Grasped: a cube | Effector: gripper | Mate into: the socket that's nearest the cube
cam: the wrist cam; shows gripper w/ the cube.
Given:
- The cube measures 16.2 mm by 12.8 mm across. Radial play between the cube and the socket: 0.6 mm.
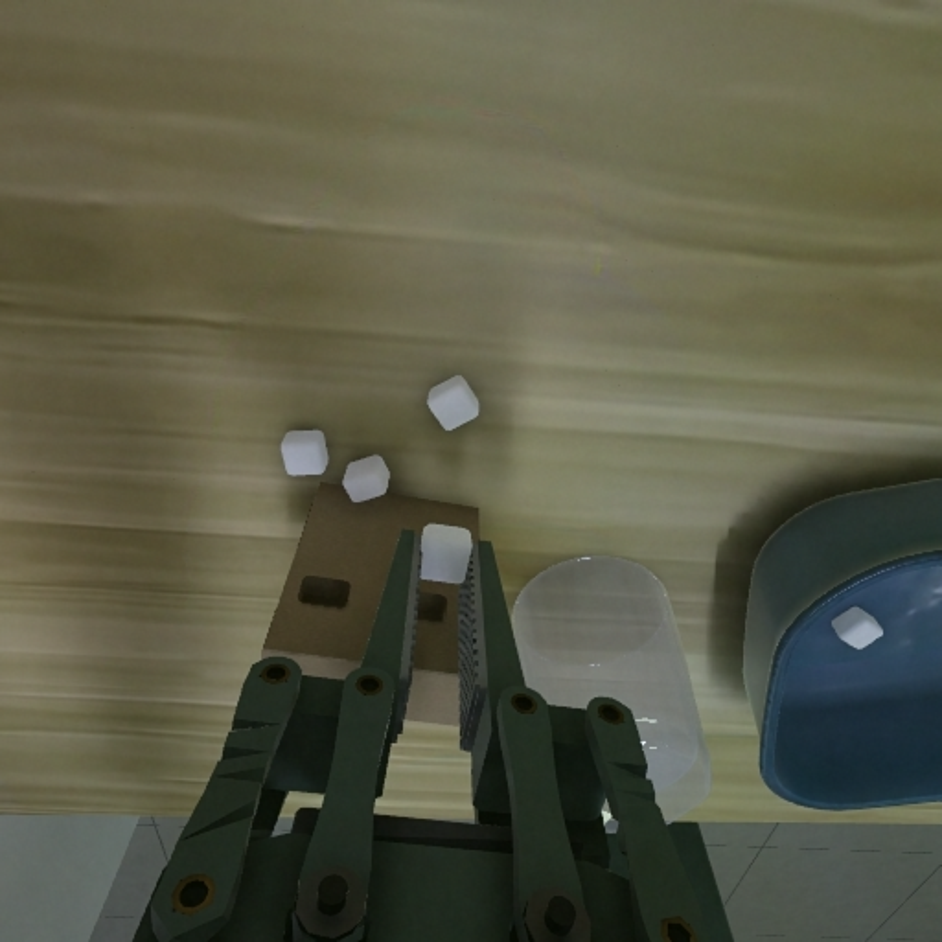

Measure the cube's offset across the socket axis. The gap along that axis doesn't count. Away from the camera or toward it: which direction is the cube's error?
Toward the camera.

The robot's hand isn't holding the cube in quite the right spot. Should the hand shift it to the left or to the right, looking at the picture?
It should shift it to the left.

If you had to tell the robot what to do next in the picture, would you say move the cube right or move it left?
I'd say move it left.

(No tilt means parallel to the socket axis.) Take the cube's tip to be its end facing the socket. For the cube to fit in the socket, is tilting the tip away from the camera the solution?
Yes

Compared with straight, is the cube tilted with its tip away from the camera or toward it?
It's tilted with its tip toward the camera.
